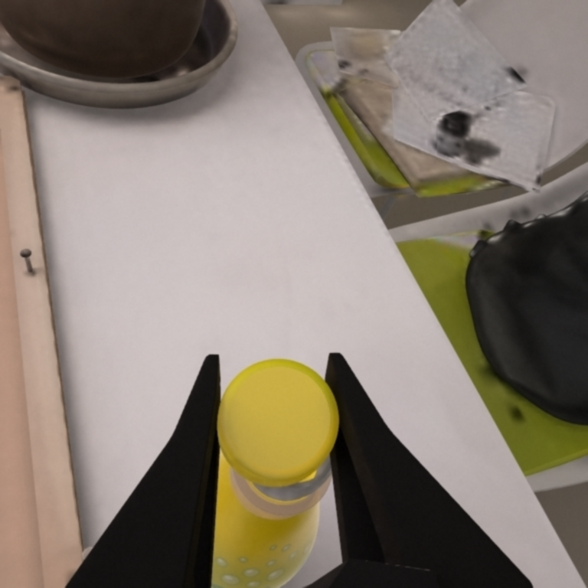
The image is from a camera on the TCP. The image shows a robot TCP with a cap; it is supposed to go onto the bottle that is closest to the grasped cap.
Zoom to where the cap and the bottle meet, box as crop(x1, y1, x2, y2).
crop(160, 300, 440, 580)
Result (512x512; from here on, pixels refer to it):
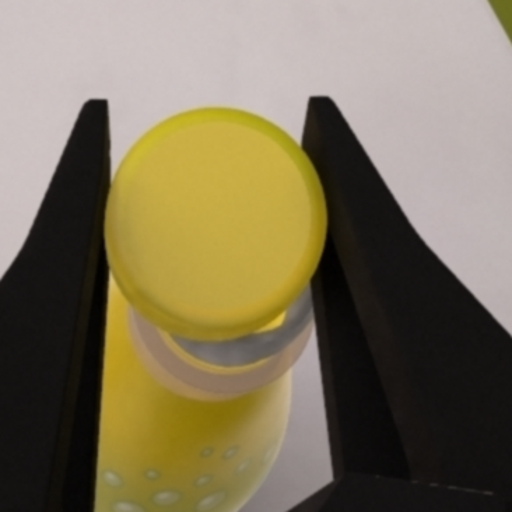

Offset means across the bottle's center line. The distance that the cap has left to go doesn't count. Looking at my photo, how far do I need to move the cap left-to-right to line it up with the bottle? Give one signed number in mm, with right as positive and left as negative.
+8.4 mm

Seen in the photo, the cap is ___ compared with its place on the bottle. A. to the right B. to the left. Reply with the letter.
B
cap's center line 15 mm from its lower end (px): (217, 216)
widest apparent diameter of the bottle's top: 163 px
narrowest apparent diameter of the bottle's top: 148 px
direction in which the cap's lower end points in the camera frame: [-0.09, 0.35, 0.93]
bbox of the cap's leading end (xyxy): [105, 128, 313, 341]
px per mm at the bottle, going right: 6.1

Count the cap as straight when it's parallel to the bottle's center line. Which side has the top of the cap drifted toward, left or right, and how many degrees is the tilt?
Left, 8°

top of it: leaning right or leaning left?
left
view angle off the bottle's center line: 23°

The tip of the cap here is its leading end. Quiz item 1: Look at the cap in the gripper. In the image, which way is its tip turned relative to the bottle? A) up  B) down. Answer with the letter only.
A

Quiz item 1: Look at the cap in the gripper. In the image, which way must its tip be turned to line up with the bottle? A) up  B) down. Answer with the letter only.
B
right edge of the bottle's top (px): (323, 270)
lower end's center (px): (210, 230)
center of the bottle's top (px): (246, 263)
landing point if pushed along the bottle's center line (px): (194, 257)
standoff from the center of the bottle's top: 11.9 mm
